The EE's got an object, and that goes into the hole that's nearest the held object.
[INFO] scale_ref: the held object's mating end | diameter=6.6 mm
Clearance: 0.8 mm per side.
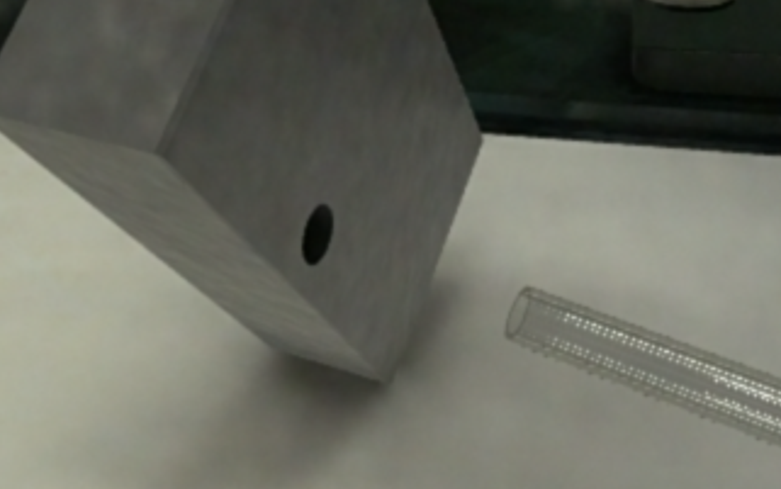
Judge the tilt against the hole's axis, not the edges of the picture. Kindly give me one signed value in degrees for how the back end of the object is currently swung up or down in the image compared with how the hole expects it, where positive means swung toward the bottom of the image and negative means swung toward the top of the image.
+5.4°
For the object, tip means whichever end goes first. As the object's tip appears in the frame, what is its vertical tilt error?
Tip tilted up
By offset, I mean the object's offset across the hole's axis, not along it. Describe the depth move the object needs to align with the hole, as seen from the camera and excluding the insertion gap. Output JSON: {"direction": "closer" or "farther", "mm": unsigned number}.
{"direction": "farther", "mm": 8}
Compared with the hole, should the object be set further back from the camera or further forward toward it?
Further back
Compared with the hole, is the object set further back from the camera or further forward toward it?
Further forward
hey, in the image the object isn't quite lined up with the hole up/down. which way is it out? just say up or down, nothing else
down
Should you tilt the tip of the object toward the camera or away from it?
toward
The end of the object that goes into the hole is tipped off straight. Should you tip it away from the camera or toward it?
toward
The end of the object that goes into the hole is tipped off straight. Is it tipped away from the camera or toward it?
away
